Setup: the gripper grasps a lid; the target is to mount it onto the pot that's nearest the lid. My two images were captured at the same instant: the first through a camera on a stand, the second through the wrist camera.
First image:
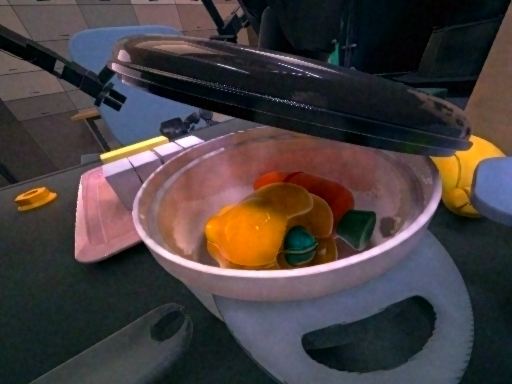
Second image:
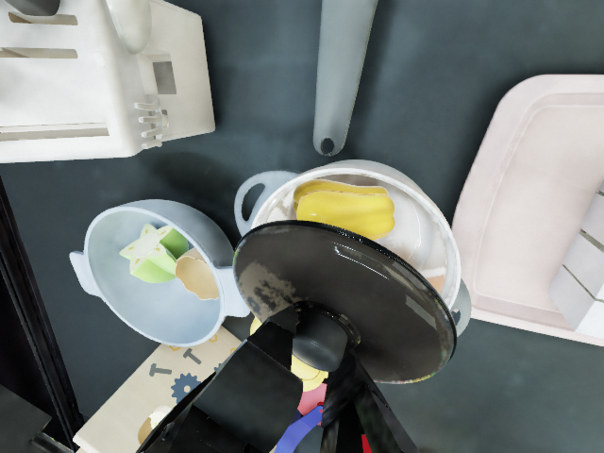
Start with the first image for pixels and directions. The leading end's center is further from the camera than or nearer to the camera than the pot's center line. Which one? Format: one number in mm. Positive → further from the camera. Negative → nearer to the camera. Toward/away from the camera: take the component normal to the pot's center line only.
4.2
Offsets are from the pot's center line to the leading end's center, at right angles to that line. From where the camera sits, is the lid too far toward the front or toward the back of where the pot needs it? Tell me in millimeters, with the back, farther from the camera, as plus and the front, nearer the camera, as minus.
+4.2 mm
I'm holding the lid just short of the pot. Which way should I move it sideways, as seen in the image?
Left.
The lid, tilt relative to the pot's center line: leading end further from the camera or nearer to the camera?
Nearer
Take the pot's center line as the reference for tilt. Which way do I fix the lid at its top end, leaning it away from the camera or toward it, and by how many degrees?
Toward the camera, 5.8°
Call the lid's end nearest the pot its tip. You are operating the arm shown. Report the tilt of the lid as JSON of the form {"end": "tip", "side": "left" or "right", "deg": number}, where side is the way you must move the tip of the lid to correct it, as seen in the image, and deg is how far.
{"end": "tip", "side": "right", "deg": 19.7}
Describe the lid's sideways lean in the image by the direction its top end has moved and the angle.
Right, 19.7°
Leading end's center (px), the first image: (282, 107)
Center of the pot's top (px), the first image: (269, 158)
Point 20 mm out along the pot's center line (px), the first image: (264, 111)
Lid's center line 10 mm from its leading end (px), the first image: (289, 79)
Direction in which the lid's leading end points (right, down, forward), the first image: [-0.20, 0.86, 0.48]
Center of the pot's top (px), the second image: (343, 272)
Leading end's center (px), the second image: (331, 306)
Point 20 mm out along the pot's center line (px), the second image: (337, 293)
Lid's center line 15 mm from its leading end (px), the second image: (320, 331)
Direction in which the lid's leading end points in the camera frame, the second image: [0.43, -0.62, 0.65]
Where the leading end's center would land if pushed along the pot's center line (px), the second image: (338, 284)
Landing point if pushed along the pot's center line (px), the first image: (285, 152)
